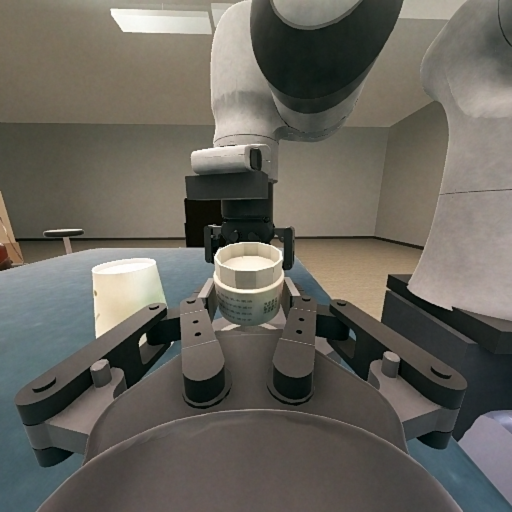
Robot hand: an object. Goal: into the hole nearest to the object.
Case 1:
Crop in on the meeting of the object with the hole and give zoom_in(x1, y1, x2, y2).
zoom_in(150, 220, 330, 400)
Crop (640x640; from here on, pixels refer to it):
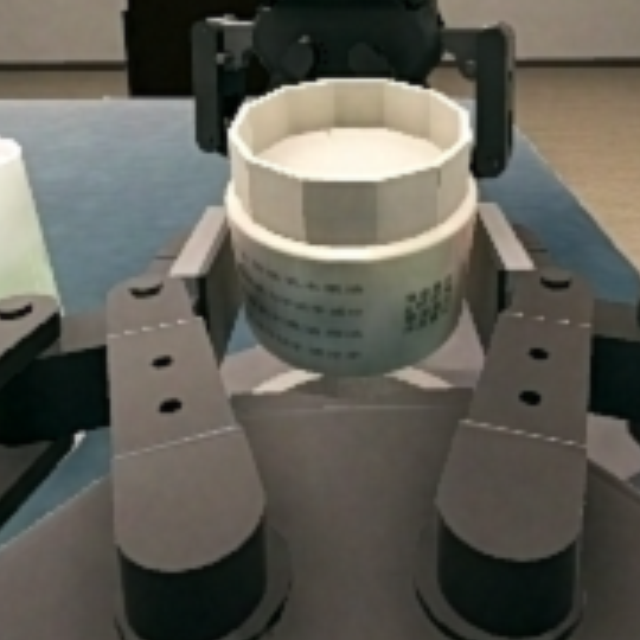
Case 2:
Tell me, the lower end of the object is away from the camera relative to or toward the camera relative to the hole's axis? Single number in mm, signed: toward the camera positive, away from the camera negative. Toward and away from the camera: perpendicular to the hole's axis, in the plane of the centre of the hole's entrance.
0
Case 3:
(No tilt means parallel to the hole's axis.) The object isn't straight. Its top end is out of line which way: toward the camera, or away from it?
toward
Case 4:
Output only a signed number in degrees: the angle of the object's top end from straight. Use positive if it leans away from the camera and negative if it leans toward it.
-12
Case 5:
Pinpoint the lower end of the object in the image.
(354, 299)
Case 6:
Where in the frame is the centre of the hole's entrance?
(353, 438)
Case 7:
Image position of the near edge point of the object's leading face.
(355, 381)
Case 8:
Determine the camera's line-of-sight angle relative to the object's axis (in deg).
51°
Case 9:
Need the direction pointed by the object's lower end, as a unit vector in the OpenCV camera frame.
[0.00, 0.90, 0.43]
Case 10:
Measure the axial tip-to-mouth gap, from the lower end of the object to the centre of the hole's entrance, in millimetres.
36 mm
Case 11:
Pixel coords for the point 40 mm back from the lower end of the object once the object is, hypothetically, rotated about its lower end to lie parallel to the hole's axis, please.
(352, 126)
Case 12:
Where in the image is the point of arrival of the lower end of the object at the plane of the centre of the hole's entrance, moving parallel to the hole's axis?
(355, 438)
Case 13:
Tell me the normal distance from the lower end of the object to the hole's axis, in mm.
1 mm
